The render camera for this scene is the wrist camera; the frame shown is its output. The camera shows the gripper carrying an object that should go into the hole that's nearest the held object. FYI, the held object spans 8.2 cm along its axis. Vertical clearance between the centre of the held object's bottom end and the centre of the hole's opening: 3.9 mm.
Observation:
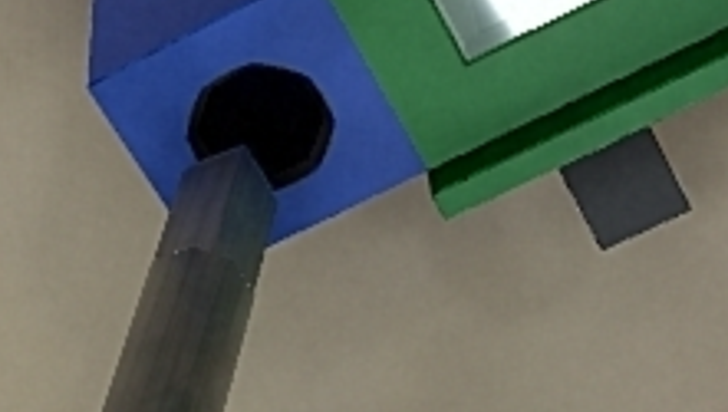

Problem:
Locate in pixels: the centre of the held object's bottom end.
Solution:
(234, 173)
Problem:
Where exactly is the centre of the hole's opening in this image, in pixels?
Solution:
(260, 129)
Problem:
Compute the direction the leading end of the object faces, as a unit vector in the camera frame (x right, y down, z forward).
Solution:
[0.19, -0.65, 0.74]
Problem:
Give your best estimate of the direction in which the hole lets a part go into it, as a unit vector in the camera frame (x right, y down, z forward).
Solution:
[0.00, -0.60, 0.80]
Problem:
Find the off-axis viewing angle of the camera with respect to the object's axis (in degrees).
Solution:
36
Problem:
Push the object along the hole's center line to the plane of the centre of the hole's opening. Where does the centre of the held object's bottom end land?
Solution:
(233, 155)
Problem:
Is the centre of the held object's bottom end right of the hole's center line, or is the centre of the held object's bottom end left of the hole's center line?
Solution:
Left
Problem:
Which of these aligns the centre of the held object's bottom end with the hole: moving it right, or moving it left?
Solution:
Right
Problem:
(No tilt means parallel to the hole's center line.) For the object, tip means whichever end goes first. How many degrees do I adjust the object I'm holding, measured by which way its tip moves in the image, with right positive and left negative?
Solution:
-11°
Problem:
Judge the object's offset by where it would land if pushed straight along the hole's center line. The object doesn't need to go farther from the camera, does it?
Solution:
No, it doesn't.
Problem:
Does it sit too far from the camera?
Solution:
Yes.
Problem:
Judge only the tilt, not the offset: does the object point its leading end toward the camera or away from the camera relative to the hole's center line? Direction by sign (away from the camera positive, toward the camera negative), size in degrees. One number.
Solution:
-4
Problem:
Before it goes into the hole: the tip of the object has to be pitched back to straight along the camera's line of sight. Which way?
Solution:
Away from the lens
